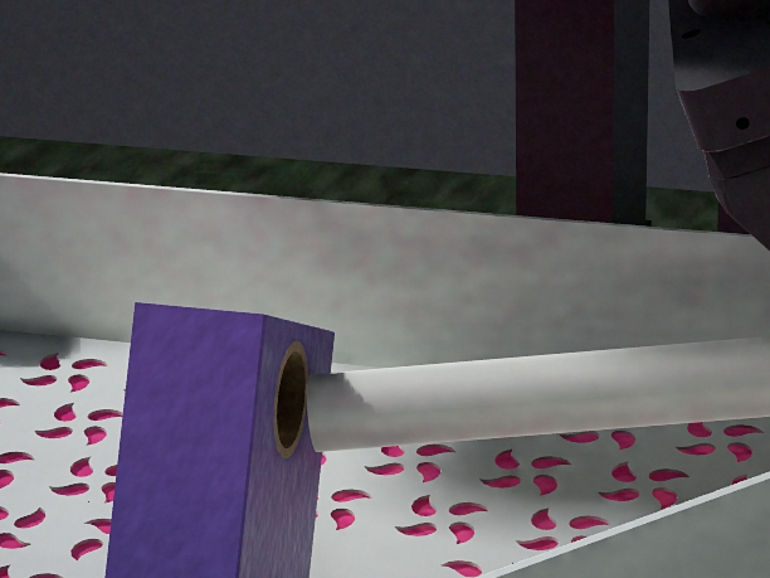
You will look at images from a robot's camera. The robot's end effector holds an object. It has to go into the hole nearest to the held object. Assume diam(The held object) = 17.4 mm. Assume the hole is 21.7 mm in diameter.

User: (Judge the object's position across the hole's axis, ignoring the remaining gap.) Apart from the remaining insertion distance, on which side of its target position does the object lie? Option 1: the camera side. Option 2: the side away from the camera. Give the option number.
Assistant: 2

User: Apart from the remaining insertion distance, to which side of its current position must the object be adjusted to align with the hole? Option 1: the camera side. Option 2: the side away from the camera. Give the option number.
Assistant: 1

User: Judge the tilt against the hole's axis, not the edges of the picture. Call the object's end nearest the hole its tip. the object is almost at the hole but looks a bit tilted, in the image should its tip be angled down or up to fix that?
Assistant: its tip should be angled up.

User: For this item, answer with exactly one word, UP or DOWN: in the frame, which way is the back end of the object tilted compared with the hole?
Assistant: UP

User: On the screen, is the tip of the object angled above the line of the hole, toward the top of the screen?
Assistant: No

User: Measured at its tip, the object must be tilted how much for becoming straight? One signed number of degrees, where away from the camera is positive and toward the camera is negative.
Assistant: +6°

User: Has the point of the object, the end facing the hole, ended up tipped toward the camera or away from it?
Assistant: Toward the camera

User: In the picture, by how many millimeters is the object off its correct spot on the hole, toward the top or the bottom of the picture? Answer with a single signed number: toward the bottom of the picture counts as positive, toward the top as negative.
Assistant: +2.5 mm

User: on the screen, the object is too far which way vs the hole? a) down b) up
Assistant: a

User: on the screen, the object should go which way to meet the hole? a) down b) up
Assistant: b
